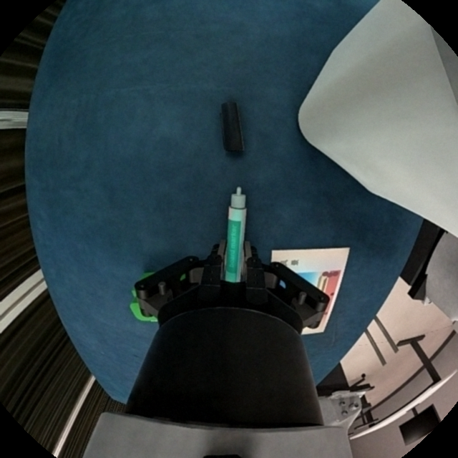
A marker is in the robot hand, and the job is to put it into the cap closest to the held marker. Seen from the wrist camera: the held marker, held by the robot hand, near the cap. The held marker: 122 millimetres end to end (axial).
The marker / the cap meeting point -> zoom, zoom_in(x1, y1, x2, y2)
zoom_in(180, 120, 300, 240)
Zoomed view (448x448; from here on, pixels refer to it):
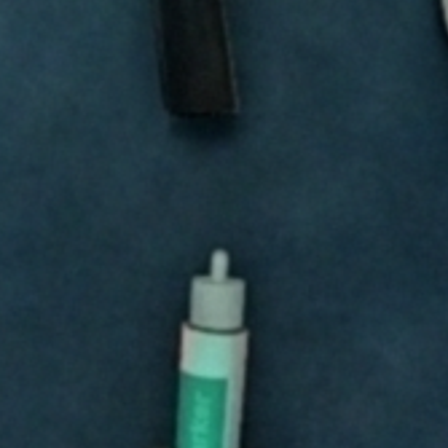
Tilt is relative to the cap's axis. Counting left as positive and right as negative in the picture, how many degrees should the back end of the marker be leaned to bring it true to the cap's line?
-9.7°
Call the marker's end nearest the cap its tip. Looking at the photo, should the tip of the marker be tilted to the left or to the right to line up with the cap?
To the left.
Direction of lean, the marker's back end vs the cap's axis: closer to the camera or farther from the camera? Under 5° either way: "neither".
neither
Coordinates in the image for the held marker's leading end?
(220, 250)
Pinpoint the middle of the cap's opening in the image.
(203, 114)
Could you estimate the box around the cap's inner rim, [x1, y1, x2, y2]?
[174, 111, 233, 118]
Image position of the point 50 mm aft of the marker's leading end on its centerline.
(207, 443)
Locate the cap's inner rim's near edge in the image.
(203, 113)
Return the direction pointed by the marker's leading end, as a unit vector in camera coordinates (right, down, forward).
[0.05, -0.94, -0.33]
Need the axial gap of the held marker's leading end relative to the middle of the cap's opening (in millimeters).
33 mm
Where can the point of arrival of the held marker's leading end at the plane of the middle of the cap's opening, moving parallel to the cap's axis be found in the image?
(205, 114)
